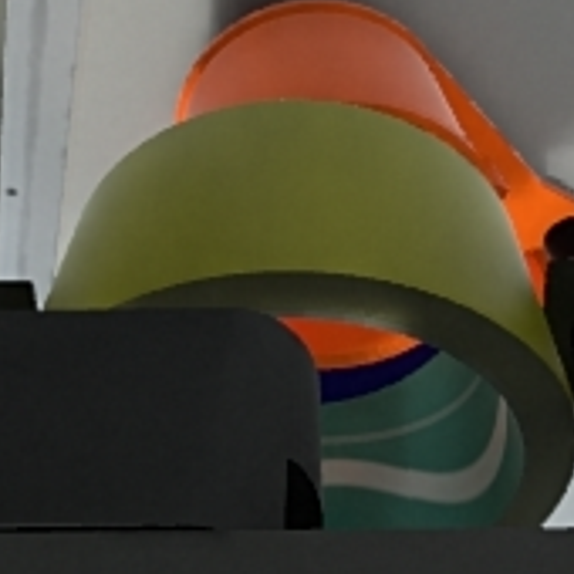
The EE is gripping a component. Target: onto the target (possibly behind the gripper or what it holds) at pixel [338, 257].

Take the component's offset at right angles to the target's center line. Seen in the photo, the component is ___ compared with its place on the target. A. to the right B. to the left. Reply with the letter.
B
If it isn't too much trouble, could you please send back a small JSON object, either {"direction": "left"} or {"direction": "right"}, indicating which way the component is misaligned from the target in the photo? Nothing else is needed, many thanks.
{"direction": "left"}
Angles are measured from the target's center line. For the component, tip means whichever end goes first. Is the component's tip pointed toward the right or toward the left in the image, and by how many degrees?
Toward the right, 5°
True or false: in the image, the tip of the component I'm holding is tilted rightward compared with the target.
True
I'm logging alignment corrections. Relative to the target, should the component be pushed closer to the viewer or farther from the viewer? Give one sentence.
It should be pushed closer to the viewer.
